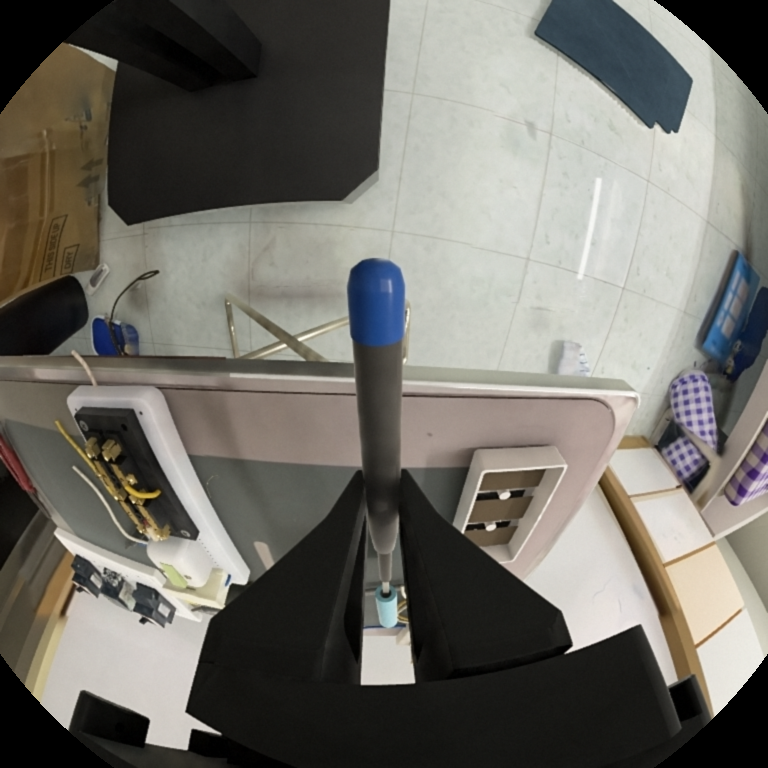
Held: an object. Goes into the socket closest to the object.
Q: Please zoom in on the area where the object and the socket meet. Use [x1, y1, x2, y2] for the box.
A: [330, 540, 430, 640]
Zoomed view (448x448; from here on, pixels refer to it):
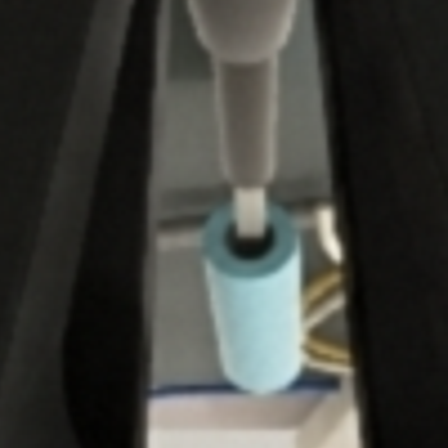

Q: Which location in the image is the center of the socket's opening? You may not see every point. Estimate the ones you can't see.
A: [249, 238]

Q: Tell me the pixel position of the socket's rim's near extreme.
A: [251, 260]

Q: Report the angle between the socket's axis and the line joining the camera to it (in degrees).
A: 23

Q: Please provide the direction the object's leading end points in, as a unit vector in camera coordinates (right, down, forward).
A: [0.02, 0.81, 0.59]

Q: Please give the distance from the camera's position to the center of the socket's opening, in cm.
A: 21.9 cm

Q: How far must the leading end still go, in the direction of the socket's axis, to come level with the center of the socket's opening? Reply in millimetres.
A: 3 mm

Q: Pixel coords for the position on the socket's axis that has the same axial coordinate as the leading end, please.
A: [249, 230]

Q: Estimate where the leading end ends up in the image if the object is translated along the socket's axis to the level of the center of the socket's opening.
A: [251, 242]

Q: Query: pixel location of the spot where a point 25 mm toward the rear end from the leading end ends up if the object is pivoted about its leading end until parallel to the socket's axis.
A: [244, 160]

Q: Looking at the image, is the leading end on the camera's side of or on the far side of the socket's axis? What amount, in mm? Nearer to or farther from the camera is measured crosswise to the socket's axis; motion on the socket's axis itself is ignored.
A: 1 mm to the camera's side

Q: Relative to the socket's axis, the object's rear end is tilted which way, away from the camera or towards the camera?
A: Towards

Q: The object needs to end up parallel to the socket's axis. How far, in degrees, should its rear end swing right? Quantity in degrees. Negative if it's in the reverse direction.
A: -1
